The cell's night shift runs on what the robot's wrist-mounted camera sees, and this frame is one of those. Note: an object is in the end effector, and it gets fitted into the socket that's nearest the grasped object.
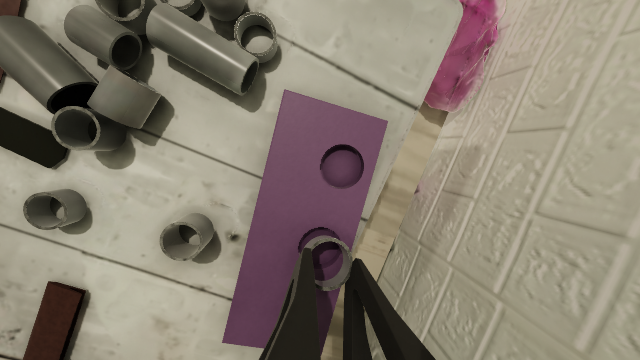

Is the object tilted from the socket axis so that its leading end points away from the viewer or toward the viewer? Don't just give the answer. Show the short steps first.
Leading end at [323, 259]
10 mm back along its center line: [328, 263]
If it were straight, that would be at [326, 267]
The difference has a component of 3.0 px toward the viewer
At about 1.74 px/mm, that's 3.0 / 1.74 = 1.7 mm
Its rear end leans asin(1.7 / 10) = 10° that way, so its leading end points away from the viewer
Final answer: away

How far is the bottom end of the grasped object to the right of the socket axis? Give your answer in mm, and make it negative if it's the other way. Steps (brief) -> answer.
Leading end at [323, 259], socket at [320, 248]
Gap along the axis ≈ 16.1 mm
Pushed straight in, it lands at [320, 248]
Its miss has a component of 0.2 px to the right
Scale that way ≈ 1.56 px/mm
Offset = 0.2 / 1.56 = 0.1 mm
Final answer: 0.1

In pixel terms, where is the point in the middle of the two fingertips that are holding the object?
[329, 259]

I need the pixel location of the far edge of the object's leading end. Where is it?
[331, 282]

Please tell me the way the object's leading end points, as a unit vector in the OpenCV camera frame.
[-0.24, 0.10, 0.96]

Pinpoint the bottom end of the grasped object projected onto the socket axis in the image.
[323, 259]
